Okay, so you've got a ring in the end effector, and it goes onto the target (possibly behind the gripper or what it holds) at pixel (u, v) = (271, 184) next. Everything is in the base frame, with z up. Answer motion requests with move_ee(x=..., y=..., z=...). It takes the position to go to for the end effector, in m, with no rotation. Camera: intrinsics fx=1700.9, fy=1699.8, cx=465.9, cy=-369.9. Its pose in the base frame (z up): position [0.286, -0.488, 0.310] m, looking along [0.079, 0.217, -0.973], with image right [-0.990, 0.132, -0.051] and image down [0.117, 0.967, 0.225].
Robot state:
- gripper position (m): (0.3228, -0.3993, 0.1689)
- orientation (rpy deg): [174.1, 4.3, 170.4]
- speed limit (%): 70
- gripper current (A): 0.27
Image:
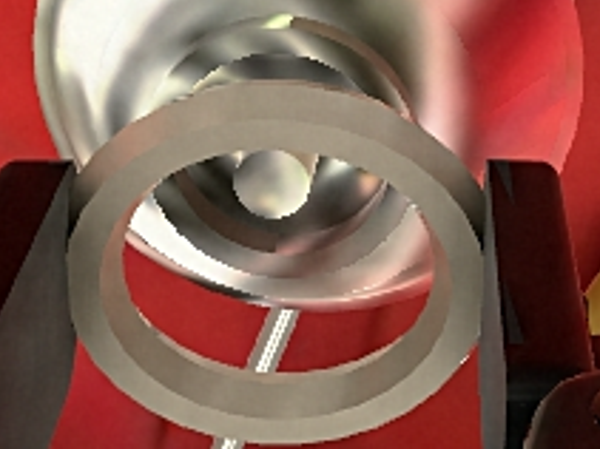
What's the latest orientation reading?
[174.1, 4.3, 170.4]

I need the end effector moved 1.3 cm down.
move_ee(x=0.3228, y=-0.3993, z=0.1559)

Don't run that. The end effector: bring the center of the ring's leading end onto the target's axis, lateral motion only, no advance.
move_ee(x=0.3273, y=-0.3953, z=0.1689)
